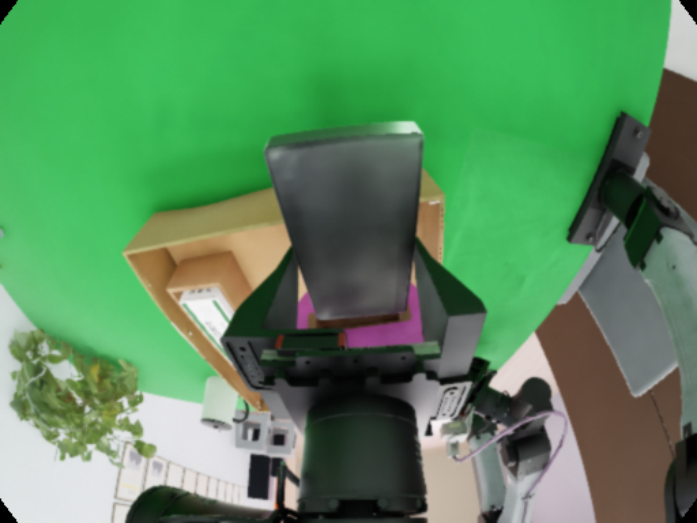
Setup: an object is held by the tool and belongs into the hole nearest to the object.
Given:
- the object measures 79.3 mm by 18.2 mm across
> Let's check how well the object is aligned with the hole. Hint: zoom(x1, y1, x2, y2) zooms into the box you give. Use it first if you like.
zoom(230, 70, 530, 370)
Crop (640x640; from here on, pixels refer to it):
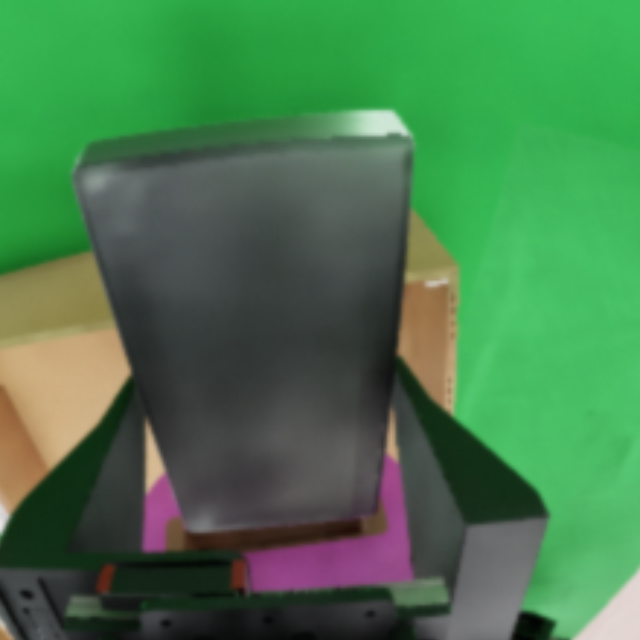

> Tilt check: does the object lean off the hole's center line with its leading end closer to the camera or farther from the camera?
farther

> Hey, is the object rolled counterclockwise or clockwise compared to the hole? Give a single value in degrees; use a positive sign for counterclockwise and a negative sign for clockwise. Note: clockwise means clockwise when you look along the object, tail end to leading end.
-1

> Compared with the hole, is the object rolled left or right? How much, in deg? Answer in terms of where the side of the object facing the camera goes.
1 degree left

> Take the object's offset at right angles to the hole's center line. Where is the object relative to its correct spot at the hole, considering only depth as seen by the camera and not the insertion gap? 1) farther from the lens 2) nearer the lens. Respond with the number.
2

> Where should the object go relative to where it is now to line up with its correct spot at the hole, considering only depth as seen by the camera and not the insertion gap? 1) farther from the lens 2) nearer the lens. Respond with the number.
1

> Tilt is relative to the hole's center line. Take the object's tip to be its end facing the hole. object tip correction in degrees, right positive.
2

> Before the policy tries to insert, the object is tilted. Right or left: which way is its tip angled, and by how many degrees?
Left, 2 degrees

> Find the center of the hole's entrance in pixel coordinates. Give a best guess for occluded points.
(274, 526)

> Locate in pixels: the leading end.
(280, 509)

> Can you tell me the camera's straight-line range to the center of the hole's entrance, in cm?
27.7 cm

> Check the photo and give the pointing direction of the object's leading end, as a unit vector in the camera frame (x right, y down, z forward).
[0.09, 0.65, 0.75]

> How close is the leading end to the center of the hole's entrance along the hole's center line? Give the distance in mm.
18.5 mm

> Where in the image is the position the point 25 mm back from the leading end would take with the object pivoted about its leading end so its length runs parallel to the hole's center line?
(273, 470)

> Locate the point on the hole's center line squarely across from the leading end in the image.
(269, 500)
